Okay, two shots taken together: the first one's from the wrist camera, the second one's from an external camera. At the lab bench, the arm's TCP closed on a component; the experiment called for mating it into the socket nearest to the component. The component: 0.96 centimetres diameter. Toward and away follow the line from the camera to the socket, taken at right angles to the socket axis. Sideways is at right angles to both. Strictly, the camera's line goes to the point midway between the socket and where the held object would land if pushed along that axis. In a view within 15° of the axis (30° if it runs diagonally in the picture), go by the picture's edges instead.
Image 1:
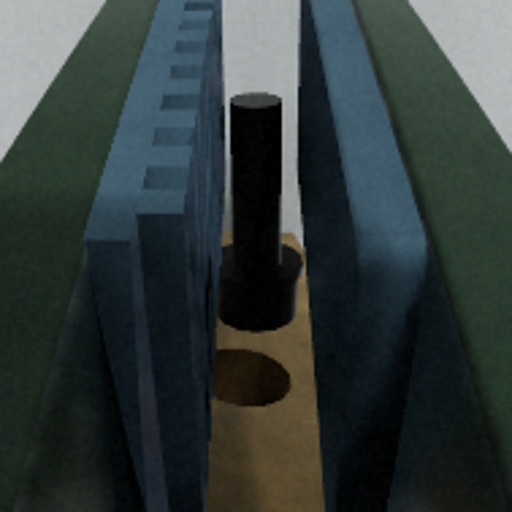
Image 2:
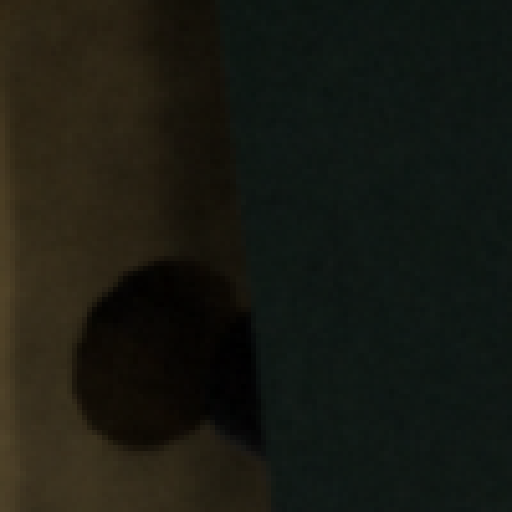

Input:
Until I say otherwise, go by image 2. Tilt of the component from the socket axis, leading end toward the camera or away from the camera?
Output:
toward
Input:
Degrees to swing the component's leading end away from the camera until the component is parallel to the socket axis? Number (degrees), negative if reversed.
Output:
7
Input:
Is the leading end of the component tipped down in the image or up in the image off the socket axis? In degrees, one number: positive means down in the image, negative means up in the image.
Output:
5
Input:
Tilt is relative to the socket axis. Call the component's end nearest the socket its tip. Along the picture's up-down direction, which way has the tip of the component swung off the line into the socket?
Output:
Downward
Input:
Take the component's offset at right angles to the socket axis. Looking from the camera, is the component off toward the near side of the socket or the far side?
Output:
Near side
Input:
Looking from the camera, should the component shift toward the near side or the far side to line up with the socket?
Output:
Far side
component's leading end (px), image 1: (256, 311)
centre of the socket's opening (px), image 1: (242, 376)
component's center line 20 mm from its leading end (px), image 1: (255, 130)
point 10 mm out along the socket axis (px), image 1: (256, 302)
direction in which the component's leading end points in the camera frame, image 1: [0.01, 0.96, 0.28]
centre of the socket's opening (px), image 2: (159, 354)
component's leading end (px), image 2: (263, 374)
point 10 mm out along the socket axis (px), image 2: (255, 416)
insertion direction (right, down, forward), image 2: [-0.52, -0.25, 0.82]
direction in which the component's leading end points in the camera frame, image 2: [-0.64, -0.23, 0.73]
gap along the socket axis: 10.4 mm
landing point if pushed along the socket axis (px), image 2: (162, 311)
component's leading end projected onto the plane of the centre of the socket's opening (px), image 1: (241, 389)
